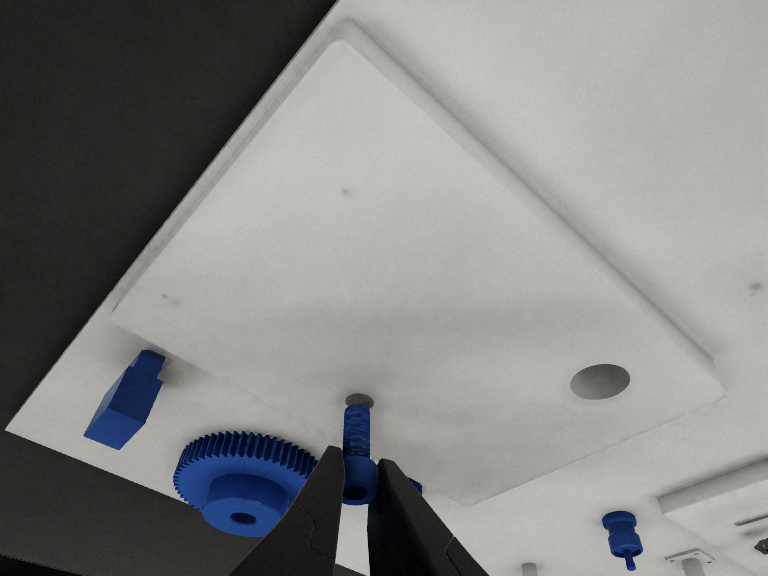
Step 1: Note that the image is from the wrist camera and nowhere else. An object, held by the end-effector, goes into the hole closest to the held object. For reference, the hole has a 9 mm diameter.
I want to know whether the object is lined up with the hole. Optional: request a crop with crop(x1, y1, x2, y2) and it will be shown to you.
crop(270, 370, 430, 530)
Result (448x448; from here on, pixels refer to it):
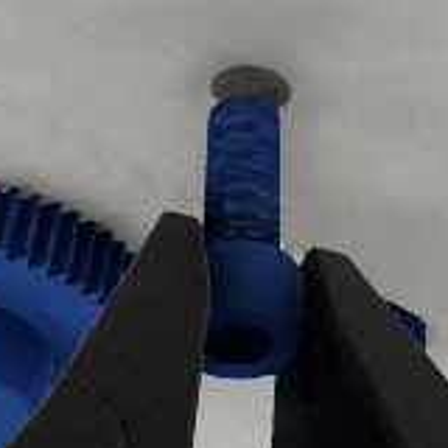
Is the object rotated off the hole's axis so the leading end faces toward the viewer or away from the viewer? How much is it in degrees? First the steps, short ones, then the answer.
Leading end at [244, 118]
20 mm back along its center line: [239, 272]
If it were straight, that would be at [226, 281]
The difference has a component of 8.6 px toward the viewer
At about 5.02 px/mm, that's 8.6 / 5.02 = 1.7 mm
Its back end leans asin(1.7 / 20) = 5° that way, so its leading end points away from the viewer
Final answer: away, 5 deg
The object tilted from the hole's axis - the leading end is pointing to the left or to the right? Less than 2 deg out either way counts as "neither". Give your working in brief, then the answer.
Leading end at [244, 118]
20 mm back along its center line: [239, 272]
If it were straight, that would be at [226, 281]
The difference has a component of 12.3 px to the right
At about 9.76 px/mm, that's 12.3 / 9.76 = 1.3 mm
Its back end leans asin(1.3 / 20) = 4° that way, so its leading end points to the left
Final answer: left
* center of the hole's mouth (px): [250, 90]
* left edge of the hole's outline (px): [211, 86]
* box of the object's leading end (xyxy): [208, 94, 280, 141]
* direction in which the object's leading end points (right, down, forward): [-0.02, -0.61, 0.79]
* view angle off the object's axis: 50 deg
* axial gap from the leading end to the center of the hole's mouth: 3.6 mm
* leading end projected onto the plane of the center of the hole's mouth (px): [247, 91]
